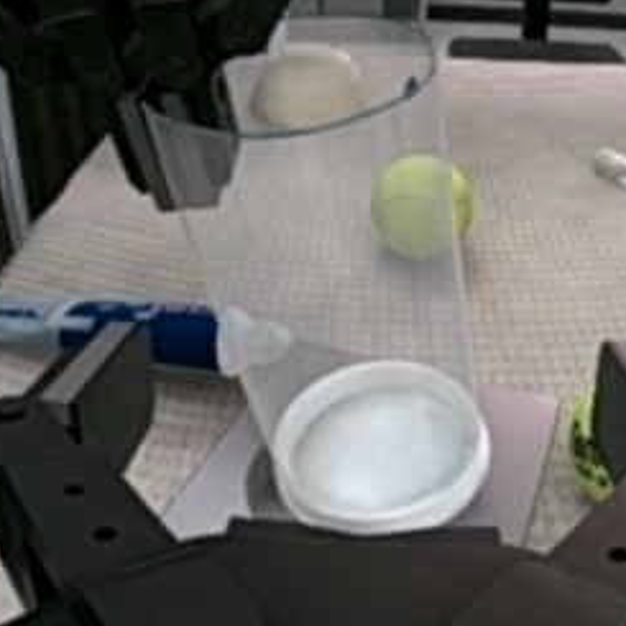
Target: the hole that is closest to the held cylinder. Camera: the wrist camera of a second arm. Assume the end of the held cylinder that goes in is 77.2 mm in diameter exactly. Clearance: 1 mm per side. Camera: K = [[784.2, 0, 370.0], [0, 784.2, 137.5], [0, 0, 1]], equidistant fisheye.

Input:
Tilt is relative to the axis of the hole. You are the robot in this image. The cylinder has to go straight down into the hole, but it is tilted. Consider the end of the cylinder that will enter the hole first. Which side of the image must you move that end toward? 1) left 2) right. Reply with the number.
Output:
1
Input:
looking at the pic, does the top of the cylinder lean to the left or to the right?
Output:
left
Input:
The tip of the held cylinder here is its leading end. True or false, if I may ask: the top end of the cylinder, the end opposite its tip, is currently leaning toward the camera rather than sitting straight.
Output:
True
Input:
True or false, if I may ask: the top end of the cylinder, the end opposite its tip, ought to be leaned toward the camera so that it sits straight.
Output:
False
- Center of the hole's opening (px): (351, 482)
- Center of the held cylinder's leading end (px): (381, 456)
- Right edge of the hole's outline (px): (458, 484)
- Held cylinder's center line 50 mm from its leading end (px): (358, 361)
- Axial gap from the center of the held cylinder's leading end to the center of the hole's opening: 16.0 mm
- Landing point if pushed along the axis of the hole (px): (380, 485)
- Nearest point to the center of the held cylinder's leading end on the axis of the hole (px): (352, 453)
